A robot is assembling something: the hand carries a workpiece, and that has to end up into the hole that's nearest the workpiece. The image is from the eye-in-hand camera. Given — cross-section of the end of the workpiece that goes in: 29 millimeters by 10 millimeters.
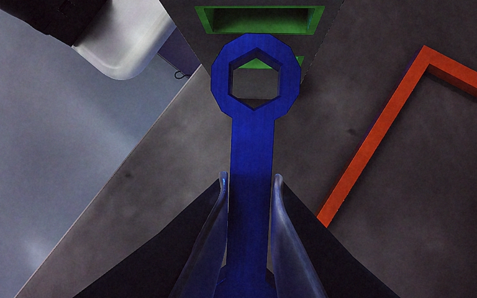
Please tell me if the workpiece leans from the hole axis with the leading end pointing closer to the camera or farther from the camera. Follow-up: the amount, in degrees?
6.5° closer
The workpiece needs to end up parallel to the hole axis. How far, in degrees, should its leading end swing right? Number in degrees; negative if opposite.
0.4
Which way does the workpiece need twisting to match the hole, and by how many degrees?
Counterclockwise, 3.1°
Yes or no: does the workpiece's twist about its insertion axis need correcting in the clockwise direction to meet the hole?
No
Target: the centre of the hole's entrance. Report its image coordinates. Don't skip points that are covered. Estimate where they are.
[258, 21]
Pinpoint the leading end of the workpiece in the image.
[257, 38]
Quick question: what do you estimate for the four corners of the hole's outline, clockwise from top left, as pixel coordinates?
[203, 8], [315, 8], [306, 33], [212, 32]
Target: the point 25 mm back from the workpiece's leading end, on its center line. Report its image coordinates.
[253, 113]
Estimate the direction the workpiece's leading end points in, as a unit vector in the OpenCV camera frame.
[0.04, -1.00, -0.09]
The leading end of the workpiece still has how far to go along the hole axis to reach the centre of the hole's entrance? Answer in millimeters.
6 mm
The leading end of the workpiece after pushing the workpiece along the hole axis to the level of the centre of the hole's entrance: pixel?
[258, 21]
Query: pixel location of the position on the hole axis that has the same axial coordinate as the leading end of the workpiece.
[257, 38]
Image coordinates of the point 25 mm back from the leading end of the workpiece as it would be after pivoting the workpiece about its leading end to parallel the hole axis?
[253, 112]
